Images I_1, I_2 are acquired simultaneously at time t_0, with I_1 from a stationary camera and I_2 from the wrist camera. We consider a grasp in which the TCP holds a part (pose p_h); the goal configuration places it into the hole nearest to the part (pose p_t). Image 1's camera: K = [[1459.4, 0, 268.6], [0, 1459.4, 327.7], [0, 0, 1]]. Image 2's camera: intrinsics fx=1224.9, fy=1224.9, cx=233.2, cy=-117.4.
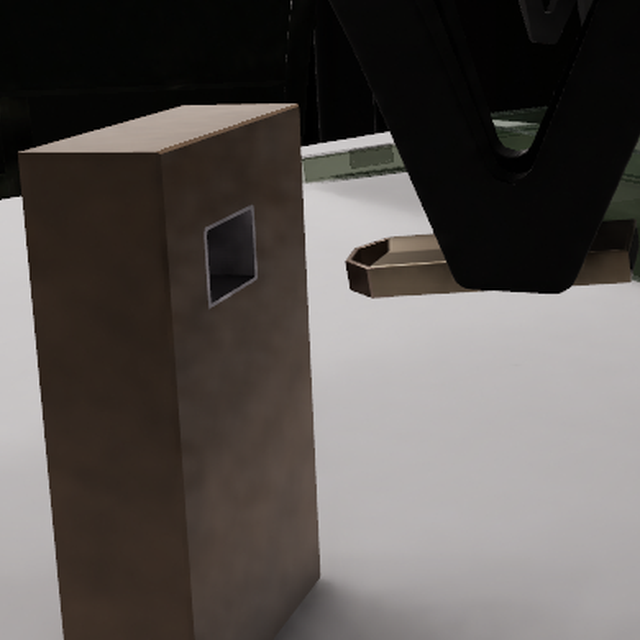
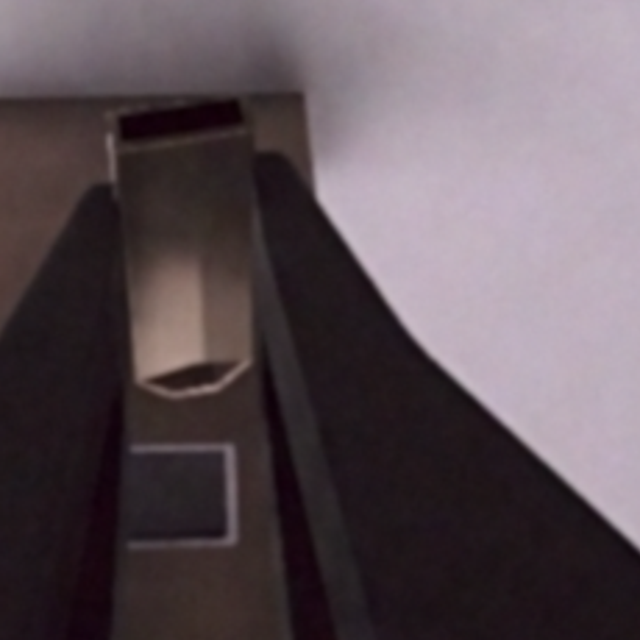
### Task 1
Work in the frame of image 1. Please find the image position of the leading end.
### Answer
(352, 269)
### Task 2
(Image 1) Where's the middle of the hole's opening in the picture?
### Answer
(232, 254)
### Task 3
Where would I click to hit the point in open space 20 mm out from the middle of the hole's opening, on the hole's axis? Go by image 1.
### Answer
(365, 257)
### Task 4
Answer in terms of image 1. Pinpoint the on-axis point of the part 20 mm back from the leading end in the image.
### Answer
(497, 259)
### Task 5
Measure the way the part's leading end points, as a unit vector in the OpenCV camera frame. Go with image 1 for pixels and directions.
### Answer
[-0.93, 0.05, 0.35]
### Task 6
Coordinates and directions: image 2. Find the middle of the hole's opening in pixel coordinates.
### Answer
(145, 494)
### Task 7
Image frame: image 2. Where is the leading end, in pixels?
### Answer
(192, 374)
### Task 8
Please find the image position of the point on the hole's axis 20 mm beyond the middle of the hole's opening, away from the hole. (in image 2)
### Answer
(138, 377)
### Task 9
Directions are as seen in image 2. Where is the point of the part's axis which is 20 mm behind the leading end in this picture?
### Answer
(186, 251)
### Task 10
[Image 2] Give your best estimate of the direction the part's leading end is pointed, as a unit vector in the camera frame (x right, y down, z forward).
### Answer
[0.01, 0.80, 0.60]
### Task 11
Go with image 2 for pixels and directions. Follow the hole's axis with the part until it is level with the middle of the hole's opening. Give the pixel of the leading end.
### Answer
(195, 489)
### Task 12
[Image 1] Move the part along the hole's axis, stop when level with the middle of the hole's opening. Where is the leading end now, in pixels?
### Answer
(218, 265)
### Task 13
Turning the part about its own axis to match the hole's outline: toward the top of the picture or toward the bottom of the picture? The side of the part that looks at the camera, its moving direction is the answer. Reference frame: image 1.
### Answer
Up
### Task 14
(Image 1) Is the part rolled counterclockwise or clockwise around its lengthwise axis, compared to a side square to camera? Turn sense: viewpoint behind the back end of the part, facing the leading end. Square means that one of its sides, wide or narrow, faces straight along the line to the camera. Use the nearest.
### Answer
Counterclockwise
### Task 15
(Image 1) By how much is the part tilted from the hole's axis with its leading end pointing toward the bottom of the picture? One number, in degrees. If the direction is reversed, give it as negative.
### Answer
+5
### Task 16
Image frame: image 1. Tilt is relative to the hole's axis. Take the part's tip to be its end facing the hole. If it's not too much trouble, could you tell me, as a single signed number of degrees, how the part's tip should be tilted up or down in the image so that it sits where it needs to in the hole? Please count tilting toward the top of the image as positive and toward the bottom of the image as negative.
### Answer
+5°
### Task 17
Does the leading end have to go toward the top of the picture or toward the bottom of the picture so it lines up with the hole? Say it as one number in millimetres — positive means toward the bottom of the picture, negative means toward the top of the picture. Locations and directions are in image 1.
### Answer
-2
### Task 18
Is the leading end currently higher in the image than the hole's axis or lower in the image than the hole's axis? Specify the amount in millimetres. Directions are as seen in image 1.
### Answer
2 mm lower
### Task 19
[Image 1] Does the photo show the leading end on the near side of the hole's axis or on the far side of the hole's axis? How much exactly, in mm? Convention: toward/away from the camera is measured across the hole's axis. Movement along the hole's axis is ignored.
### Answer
5 mm to the near side
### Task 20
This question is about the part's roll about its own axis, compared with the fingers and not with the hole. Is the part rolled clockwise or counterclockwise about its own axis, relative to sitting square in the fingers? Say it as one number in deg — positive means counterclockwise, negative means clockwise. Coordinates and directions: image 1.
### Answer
+8
